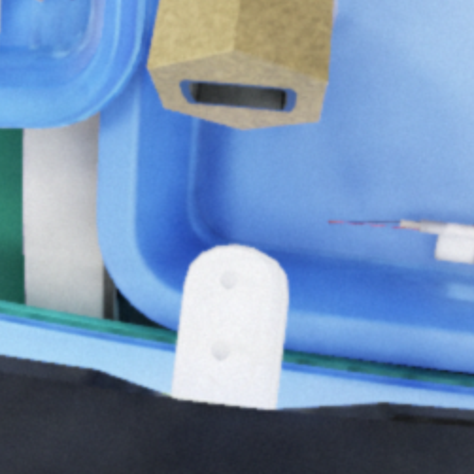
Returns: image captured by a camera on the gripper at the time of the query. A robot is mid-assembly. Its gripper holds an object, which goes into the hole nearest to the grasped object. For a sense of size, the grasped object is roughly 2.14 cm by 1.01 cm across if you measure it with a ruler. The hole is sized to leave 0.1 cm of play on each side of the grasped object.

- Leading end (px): (241, 247)
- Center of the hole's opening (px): (238, 96)
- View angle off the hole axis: 66°
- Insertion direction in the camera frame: [0.11, -0.99, 0.11]
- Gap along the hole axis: 38 mm
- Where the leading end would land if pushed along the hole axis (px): (260, 83)

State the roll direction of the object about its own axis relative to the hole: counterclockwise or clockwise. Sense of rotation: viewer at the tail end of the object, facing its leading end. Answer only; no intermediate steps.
Counterclockwise

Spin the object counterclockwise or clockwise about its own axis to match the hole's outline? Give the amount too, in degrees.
18° clockwise

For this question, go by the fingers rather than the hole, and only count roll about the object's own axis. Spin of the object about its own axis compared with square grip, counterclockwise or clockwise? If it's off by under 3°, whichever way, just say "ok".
Counterclockwise

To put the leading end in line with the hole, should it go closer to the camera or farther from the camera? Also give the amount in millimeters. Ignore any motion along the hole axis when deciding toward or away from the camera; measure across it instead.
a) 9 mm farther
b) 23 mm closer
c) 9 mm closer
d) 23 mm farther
a

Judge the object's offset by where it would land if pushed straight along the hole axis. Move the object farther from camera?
Yes

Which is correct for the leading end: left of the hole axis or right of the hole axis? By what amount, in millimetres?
5 mm right

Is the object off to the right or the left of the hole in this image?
The right

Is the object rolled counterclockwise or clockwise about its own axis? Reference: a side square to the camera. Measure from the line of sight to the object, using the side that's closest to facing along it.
Counterclockwise

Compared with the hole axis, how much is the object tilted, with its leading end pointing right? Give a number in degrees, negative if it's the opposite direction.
0
